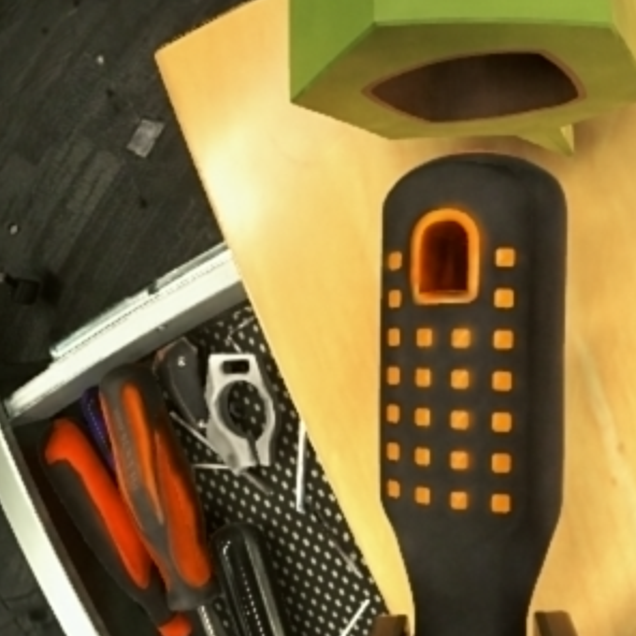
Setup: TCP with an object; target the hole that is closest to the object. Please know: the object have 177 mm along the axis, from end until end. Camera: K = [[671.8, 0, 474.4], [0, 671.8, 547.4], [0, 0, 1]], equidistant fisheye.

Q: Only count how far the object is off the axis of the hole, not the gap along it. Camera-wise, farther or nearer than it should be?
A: Nearer

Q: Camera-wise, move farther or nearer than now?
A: Farther

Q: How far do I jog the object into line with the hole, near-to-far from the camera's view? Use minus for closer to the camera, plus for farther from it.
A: +2.7 mm

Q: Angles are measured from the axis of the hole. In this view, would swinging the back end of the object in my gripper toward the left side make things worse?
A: Yes
